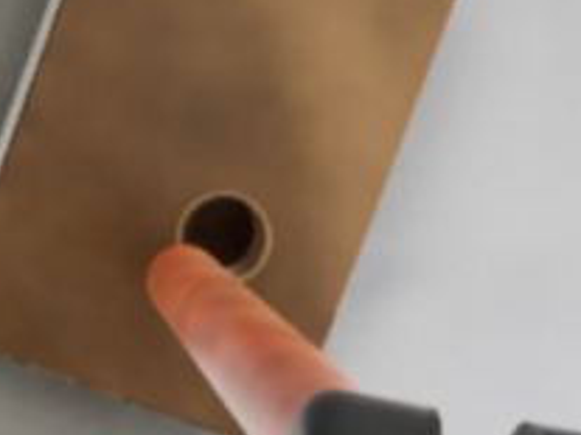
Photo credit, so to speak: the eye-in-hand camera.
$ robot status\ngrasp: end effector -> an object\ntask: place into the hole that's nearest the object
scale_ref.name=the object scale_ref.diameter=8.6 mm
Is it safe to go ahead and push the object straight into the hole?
No. Shift the object 0.0057 m right and 0.0040 m up in the image. Then slide it straight in.
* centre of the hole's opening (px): [224, 238]
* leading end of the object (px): [183, 281]
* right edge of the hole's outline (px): [266, 237]
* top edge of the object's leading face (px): [182, 244]
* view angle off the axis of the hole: 8°
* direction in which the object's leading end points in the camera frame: [-0.17, -0.17, 0.97]
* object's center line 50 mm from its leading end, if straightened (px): [232, 341]
